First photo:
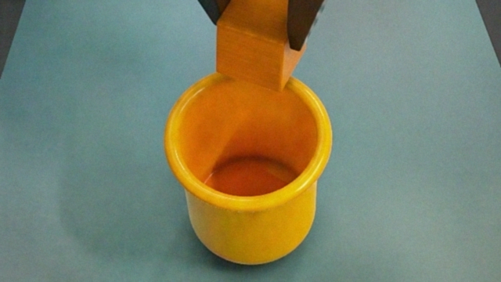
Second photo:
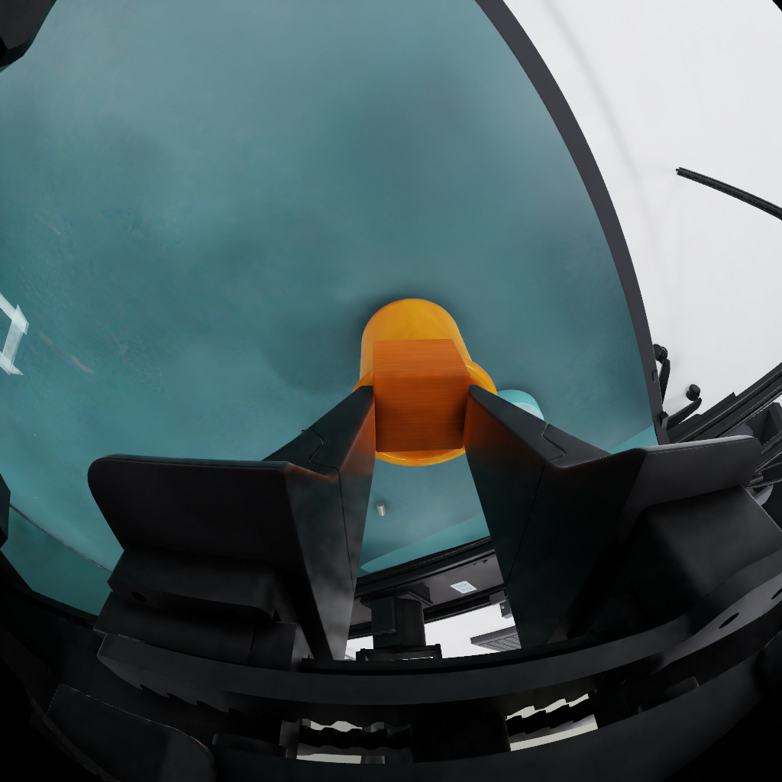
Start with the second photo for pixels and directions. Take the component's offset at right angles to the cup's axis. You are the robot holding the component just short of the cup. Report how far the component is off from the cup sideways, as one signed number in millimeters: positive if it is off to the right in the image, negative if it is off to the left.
-1 mm
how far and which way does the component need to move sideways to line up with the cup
1 mm right
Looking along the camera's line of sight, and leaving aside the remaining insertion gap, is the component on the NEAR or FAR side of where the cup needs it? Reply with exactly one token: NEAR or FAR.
NEAR
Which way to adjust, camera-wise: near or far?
Far.
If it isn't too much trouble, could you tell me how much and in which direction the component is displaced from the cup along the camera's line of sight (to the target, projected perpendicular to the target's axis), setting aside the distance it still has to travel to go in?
28 mm toward the camera
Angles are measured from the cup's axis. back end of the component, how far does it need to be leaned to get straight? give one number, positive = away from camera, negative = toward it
+11°
